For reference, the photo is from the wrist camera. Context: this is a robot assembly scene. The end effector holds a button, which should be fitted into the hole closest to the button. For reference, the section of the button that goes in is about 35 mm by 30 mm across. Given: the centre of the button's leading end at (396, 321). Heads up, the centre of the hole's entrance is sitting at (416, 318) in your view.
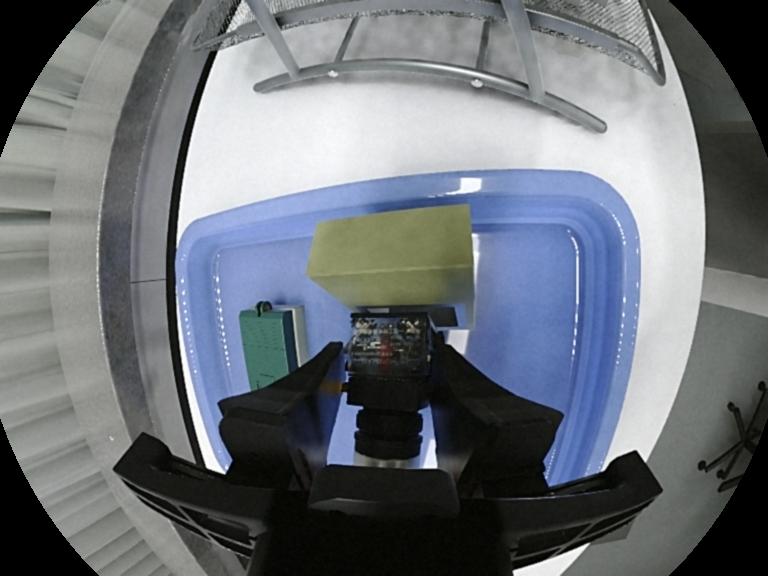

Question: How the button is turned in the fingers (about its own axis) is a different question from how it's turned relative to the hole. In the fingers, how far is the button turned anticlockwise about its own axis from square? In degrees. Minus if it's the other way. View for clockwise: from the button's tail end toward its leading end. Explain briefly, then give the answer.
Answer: Across its leading end, its midline runs from (363, 321) to (432, 320)
Square in the fingers, that would run from (360, 318) to (432, 323)
So it's rolled about 15° anticlockwise
=> 15
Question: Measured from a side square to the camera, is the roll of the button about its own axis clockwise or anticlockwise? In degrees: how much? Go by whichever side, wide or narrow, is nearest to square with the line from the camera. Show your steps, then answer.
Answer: Across its leading end, its midline runs from (363, 321) to (432, 320)
Square to the camera, that would run from (360, 318) to (432, 323)
So it's rolled about 15° anticlockwise
=> 15 deg anticlockwise
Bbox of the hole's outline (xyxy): [366, 306, 458, 327]
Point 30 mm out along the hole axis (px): (412, 384)
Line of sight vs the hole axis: 74 deg
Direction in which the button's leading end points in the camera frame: [0.07, -0.94, 0.35]
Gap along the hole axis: 1.7 mm
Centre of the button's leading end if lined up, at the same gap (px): (416, 322)
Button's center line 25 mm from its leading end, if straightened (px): (392, 375)
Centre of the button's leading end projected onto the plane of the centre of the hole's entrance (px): (396, 317)
